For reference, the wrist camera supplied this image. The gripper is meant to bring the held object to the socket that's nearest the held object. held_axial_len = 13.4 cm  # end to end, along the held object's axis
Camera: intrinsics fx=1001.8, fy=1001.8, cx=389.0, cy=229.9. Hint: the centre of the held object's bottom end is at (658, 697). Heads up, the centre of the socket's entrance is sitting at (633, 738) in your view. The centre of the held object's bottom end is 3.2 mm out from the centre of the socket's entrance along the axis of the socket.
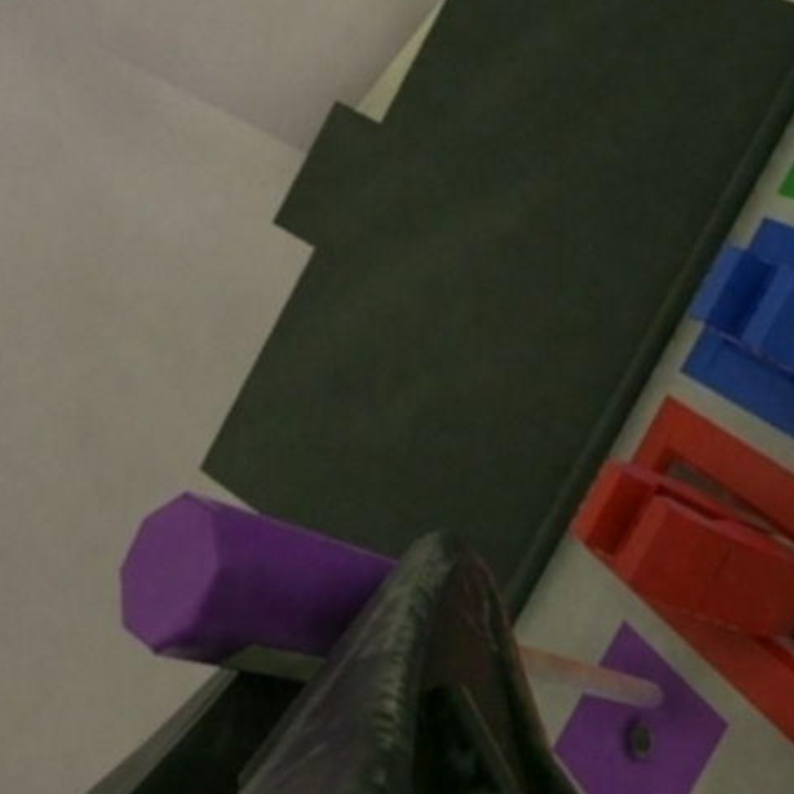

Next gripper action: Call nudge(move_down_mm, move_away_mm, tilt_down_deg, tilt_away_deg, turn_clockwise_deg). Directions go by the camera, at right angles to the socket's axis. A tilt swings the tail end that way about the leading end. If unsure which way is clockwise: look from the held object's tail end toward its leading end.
nudge(8.7, 8.0, 0, 16, 0)
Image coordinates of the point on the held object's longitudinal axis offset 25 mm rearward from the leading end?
(602, 682)
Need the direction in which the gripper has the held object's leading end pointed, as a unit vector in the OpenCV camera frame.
[0.60, 0.43, 0.68]
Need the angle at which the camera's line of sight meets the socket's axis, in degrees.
41
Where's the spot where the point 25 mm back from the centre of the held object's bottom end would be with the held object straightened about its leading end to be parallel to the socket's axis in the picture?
(571, 674)
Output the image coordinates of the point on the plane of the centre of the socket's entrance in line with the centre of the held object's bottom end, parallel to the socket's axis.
(668, 699)
